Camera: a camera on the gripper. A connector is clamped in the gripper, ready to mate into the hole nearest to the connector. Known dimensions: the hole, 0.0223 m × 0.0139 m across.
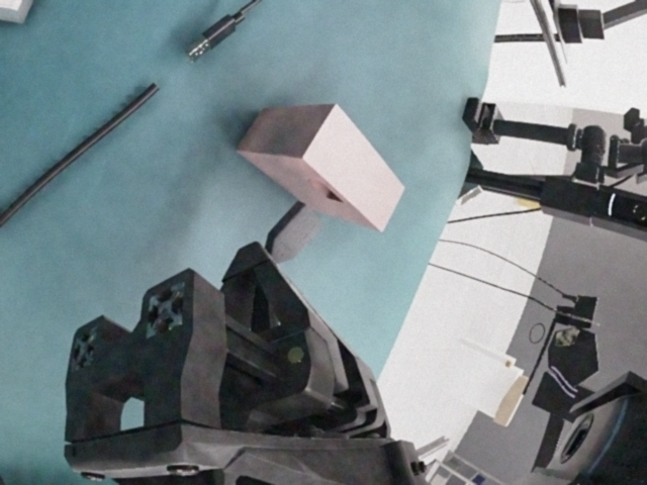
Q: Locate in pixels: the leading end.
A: (311, 212)
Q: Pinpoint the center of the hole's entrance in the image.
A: (324, 190)
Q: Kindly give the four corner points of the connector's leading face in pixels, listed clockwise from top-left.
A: (297, 199), (305, 203), (325, 225), (316, 220)
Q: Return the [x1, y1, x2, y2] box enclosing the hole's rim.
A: [303, 177, 344, 203]
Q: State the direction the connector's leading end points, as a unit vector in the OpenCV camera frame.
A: [0.66, -0.74, 0.14]
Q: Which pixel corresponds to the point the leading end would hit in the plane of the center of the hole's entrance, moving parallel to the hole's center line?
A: (324, 188)
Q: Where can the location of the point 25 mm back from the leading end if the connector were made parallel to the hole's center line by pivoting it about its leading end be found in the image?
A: (287, 255)
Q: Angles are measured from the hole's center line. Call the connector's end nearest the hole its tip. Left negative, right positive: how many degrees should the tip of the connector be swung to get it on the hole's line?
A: -13°
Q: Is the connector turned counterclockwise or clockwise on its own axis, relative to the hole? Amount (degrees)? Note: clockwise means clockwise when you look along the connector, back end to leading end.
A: counterclockwise, 7°
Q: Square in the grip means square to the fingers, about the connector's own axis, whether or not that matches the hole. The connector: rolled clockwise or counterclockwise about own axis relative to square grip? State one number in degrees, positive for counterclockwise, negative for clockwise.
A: +11
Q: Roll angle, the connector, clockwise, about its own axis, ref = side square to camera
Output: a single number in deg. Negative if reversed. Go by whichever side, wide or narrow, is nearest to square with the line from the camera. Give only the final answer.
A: +31
